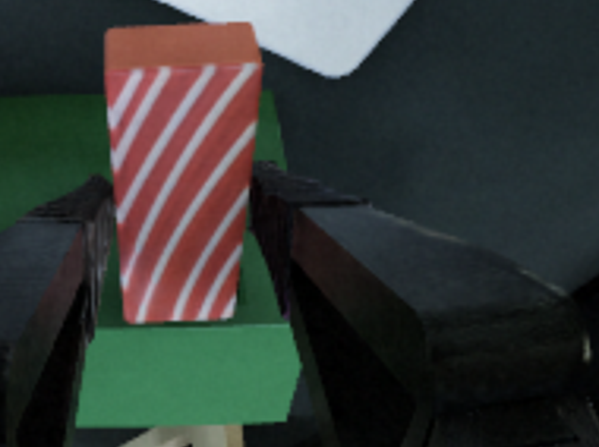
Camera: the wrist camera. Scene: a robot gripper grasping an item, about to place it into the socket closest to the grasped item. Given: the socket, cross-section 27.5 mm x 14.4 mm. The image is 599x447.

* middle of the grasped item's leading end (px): (177, 301)
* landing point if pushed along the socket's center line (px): (177, 327)
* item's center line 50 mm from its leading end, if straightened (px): (178, 145)
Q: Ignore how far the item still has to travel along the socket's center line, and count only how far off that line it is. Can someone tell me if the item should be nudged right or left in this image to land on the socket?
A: It should be nudged right.
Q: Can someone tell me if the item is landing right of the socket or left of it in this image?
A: It's landing left of it.
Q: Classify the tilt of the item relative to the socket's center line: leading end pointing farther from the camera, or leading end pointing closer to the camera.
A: farther
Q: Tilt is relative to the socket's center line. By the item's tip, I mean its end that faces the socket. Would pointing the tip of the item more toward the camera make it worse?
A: No
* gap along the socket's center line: 11.0 mm
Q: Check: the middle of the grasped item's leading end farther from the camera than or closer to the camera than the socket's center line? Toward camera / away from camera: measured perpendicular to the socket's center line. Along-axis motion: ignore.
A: closer
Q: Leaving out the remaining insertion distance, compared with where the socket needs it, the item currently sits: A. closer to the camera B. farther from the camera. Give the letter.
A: A
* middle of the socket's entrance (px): (189, 283)
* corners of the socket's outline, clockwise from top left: (133, 261), (242, 258), (247, 305), (133, 308)
